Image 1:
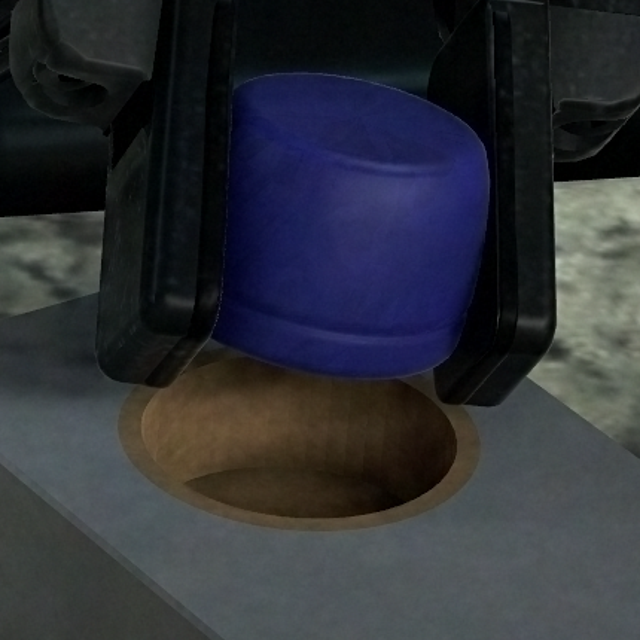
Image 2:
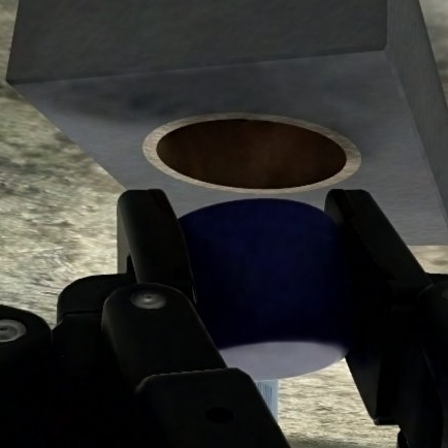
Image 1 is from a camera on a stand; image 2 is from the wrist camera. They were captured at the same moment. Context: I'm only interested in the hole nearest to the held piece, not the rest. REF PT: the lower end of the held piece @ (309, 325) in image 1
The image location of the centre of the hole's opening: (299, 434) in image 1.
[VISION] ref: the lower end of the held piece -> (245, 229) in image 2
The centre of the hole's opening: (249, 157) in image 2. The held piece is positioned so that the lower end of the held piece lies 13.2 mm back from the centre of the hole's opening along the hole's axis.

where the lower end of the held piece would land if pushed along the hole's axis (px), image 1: (300, 435)
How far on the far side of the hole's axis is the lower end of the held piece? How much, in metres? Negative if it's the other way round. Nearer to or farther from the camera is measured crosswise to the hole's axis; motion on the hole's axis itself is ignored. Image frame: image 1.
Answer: 0.000
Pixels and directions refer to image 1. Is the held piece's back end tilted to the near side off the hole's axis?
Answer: no
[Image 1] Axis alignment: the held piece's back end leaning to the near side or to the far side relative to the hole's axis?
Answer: far side
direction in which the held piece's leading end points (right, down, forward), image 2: [-0.02, -0.88, 0.47]
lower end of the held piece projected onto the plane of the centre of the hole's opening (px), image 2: (249, 157)
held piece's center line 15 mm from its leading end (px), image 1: (339, 191)
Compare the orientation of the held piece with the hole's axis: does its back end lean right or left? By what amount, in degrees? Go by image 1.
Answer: 7.0° right
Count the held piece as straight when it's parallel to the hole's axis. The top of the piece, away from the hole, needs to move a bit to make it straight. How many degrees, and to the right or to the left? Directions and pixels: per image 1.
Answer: 7.0° to the left
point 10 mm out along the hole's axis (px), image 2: (246, 211)
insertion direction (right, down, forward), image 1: [-0.05, 0.86, 0.51]
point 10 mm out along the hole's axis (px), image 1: (306, 351)
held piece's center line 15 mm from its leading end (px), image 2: (255, 316)
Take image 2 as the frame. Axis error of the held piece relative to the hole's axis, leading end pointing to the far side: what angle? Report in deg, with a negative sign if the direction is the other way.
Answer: 3.9
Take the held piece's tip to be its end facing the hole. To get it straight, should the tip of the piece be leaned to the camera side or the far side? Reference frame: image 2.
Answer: Lean it 3.9° to the camera side.
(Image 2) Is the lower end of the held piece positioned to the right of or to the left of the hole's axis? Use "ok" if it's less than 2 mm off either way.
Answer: ok
